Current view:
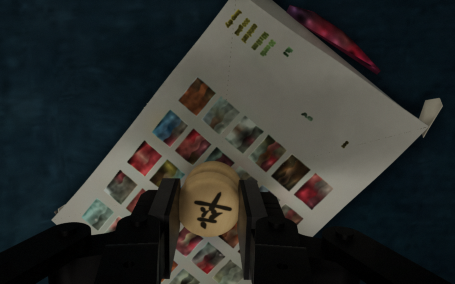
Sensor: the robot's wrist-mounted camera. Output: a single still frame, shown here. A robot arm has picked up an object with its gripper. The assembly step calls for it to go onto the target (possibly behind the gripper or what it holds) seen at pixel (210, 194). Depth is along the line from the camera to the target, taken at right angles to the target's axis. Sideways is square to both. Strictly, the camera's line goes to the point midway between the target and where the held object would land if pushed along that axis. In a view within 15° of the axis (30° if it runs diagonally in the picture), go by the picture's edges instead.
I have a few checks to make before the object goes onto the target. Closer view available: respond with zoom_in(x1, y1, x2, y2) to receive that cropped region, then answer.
zoom_in(170, 140, 280, 250)
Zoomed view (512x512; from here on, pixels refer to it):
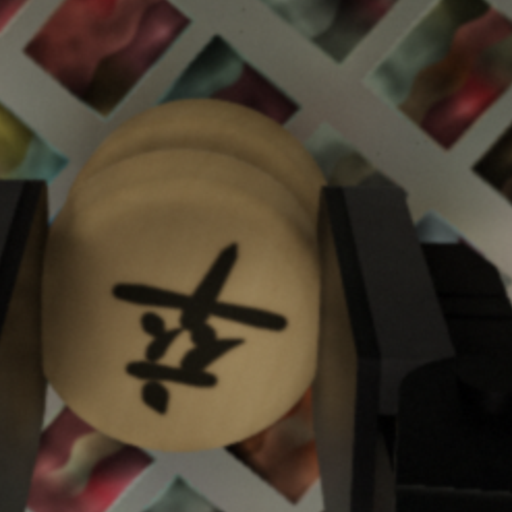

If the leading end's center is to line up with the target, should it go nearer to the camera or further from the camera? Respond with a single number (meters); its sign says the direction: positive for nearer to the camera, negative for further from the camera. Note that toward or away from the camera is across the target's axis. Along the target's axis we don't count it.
-0.0004

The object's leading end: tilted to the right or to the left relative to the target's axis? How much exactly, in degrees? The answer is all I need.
left, 11°

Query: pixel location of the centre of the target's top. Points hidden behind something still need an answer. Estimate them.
(189, 255)

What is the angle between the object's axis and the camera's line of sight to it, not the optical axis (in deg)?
26°

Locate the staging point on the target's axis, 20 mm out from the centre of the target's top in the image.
(145, 339)

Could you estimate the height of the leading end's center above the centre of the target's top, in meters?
0.0059 m

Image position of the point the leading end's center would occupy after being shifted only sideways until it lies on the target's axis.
(177, 277)

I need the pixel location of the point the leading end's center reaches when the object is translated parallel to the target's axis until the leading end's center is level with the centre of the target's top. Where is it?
(194, 252)

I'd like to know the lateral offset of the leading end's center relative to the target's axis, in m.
0.0005 m
